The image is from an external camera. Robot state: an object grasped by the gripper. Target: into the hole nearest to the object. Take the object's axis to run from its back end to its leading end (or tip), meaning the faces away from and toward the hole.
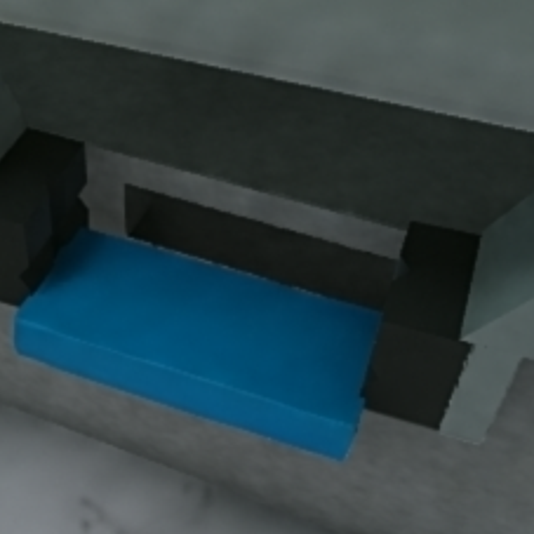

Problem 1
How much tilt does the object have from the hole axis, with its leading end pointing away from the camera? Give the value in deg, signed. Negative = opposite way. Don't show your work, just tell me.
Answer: 2
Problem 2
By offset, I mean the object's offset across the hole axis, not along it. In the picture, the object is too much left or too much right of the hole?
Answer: Too much left
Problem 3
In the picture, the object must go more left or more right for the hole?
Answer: More right
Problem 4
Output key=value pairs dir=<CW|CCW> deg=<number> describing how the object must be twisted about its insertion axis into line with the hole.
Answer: dir=CCW deg=2
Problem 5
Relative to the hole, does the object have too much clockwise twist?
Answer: Yes.
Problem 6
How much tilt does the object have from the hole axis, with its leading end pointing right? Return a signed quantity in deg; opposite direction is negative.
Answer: -3
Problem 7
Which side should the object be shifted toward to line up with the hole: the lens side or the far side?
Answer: the far side
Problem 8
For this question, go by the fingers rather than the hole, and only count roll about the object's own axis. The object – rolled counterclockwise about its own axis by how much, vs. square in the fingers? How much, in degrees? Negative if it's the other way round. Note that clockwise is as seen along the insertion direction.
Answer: -2
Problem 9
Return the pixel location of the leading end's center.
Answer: (224, 286)
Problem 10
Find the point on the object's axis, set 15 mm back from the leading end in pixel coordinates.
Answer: (187, 363)
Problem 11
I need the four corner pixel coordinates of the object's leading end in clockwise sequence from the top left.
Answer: (77, 224), (390, 313), (378, 350), (77, 261)
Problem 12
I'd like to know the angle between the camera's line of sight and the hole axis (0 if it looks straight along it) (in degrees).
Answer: 43°
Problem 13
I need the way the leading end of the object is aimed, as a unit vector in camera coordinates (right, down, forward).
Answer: [0.37, -0.66, 0.65]
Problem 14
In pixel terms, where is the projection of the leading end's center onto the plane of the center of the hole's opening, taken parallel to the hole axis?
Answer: (258, 229)
